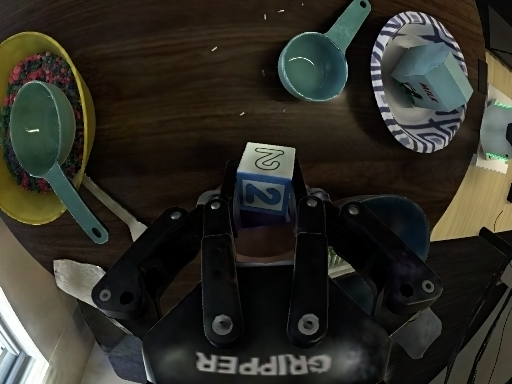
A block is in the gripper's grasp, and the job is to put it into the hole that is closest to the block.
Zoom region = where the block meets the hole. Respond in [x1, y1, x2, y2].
[210, 130, 310, 230]
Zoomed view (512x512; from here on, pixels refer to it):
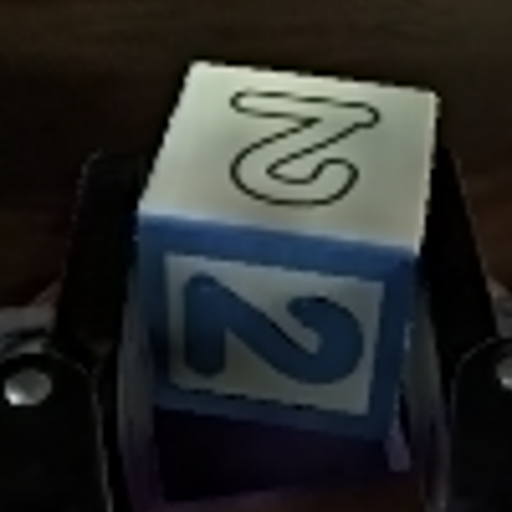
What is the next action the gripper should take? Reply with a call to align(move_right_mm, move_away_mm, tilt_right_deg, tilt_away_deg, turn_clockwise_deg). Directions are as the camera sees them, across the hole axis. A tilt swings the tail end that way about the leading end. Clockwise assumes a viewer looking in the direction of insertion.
align(-2.8, 0.2, -4, 2, -19)
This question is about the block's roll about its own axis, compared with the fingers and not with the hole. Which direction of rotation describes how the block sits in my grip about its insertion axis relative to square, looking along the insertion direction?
Clockwise
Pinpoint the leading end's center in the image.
(285, 335)
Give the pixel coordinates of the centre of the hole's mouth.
(267, 393)
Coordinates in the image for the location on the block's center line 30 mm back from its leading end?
(296, 147)
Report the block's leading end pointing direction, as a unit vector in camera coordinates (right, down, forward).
[-0.01, 0.71, 0.70]
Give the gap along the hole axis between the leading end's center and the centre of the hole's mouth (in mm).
10.8 mm
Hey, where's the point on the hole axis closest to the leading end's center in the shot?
(263, 335)
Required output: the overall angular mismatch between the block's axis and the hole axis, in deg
4 degrees
